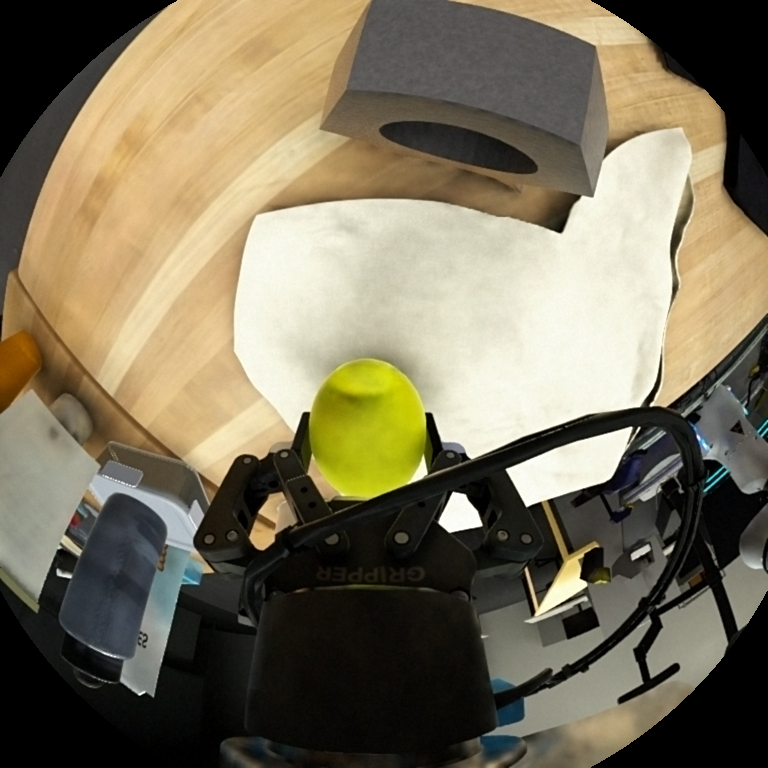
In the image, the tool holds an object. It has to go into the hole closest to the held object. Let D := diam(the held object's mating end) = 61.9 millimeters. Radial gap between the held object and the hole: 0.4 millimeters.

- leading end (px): x=365, y=368
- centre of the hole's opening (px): x=458, y=148
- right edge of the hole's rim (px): x=533, y=173
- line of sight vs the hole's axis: 77°
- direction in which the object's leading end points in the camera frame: [0.01, -0.76, -0.65]
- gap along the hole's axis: 108.4 mm
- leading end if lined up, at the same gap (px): x=401, y=377
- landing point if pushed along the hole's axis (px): x=412, y=138

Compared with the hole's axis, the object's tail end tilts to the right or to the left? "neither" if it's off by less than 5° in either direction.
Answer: right

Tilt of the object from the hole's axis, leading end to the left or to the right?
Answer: left

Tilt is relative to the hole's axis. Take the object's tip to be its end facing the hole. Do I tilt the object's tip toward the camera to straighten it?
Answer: No.

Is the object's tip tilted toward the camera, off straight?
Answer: Yes.

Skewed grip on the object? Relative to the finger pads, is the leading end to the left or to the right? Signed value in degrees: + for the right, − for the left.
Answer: -1

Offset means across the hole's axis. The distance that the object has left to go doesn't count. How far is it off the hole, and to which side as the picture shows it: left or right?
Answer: 18.4 mm to the left

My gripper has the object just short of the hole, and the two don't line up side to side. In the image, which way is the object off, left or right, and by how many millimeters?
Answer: Left, 18.4 mm
